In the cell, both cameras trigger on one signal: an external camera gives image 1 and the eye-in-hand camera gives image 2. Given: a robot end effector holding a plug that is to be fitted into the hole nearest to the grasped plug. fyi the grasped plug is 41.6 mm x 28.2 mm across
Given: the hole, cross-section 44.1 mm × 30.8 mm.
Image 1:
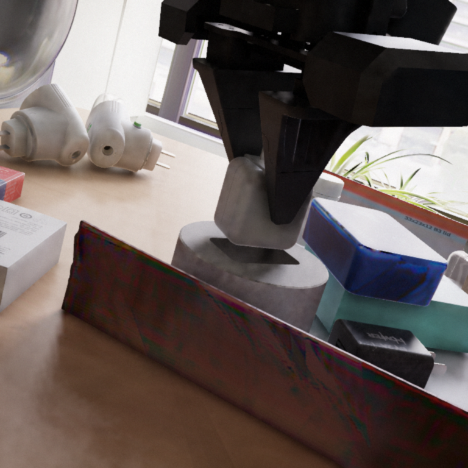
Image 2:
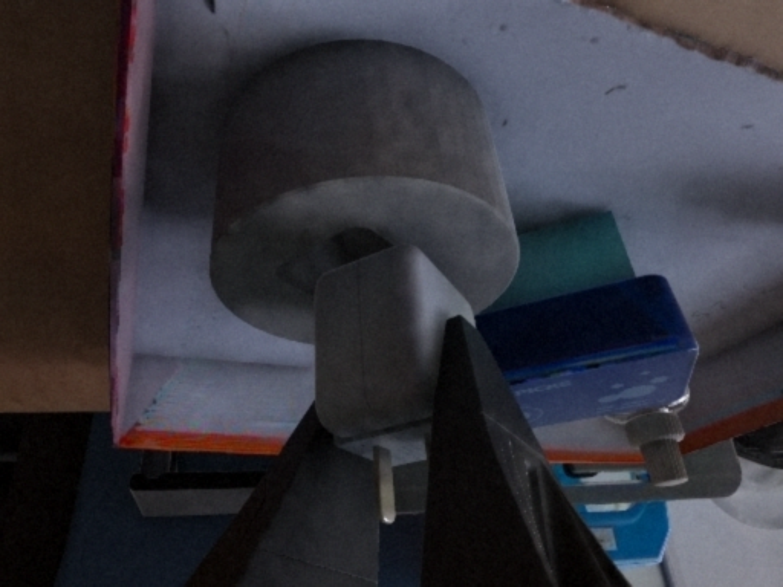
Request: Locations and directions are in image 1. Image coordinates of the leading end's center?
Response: [252, 239]
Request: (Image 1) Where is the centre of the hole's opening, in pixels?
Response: [254, 251]
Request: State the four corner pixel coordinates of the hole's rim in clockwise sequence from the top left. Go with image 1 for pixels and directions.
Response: [206, 237], [271, 240], [303, 265], [235, 262]
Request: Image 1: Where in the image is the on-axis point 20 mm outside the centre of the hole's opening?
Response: [265, 216]
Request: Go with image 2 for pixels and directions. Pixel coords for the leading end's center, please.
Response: [397, 285]
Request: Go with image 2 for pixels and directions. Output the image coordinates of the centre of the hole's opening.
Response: [367, 282]
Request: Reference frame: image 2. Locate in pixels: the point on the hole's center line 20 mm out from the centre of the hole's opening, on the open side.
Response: [373, 349]
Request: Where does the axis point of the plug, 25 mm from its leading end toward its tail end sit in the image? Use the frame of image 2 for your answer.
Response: [405, 372]
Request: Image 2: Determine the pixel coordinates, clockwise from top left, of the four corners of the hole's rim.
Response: [267, 272], [359, 221], [458, 291], [373, 327]
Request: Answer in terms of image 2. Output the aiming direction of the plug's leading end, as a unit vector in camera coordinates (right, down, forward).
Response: [-0.08, -0.85, 0.51]
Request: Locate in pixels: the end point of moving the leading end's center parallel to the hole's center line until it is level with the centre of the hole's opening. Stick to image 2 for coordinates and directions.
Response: [395, 274]
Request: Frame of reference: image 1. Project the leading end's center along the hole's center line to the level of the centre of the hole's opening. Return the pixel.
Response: [250, 245]
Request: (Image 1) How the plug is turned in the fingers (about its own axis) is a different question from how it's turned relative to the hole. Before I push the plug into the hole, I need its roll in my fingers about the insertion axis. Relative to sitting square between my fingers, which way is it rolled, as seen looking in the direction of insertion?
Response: Clockwise
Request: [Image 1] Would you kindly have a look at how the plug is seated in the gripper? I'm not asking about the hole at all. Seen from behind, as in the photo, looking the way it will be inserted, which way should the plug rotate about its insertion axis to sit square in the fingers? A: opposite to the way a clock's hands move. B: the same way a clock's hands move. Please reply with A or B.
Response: A
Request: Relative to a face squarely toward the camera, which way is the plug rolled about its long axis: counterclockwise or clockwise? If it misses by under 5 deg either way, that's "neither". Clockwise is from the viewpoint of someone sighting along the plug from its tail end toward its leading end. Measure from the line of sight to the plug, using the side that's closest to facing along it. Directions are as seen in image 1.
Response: counterclockwise
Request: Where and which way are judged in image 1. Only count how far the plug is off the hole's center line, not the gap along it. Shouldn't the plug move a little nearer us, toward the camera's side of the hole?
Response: Yes
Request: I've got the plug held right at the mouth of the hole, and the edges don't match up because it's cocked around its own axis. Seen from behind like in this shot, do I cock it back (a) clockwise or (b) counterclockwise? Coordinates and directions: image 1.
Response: b
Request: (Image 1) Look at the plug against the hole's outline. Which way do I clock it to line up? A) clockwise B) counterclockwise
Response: B
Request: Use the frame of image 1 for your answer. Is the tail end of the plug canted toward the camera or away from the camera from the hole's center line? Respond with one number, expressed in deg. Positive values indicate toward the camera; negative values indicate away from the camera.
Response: 1
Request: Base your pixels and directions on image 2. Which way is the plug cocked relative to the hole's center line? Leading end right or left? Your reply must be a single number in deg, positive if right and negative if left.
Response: 1
